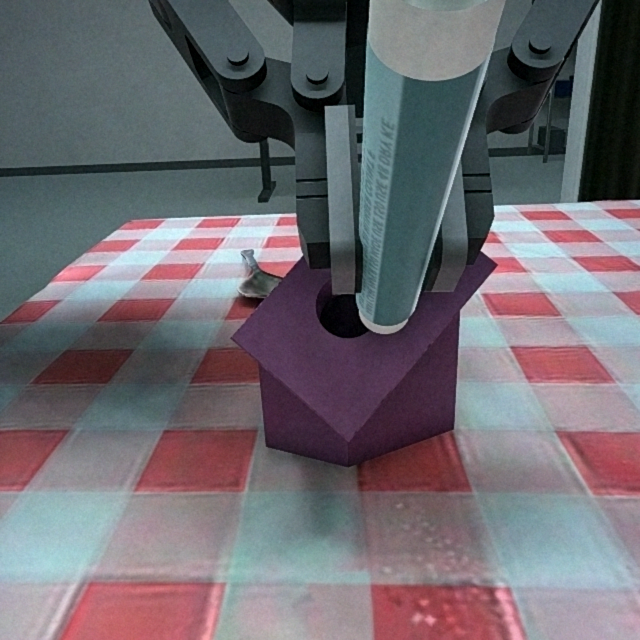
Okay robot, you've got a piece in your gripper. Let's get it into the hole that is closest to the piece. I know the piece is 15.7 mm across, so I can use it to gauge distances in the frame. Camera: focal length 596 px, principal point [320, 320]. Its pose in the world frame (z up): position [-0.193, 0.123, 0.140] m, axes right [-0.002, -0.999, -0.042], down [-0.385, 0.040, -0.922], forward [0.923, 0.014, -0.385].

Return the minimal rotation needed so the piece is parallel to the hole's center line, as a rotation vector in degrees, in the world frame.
[0, -13, 0]
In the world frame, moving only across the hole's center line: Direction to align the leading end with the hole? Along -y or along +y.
+y
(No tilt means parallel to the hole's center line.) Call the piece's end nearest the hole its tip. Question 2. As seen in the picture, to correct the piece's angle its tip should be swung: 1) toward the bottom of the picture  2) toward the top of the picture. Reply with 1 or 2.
2
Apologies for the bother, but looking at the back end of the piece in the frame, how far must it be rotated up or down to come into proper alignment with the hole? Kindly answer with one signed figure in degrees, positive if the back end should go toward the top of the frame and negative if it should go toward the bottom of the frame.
-13°
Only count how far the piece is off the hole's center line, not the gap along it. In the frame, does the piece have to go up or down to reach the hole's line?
It has to go up in the frame.
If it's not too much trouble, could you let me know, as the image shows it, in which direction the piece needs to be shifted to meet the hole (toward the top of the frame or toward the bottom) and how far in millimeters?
Toward the top of the frame, 2.2 mm
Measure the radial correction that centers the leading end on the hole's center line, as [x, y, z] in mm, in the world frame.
[1.5, 9.8, 2.2]
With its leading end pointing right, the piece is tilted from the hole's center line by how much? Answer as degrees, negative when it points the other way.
0
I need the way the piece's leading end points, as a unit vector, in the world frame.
[0.73, -0.01, -0.68]
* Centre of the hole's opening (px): [347, 306]
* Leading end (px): [384, 311]
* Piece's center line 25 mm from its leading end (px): [390, 273]
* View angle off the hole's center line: 8°
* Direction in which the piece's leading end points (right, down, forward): [0.04, 0.35, 0.94]
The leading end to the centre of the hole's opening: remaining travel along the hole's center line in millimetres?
Hard to tell when looking along the axis: probably 0 to 10 mm. A side view would settle it.
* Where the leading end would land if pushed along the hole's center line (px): [382, 313]
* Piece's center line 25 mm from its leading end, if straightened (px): [391, 297]
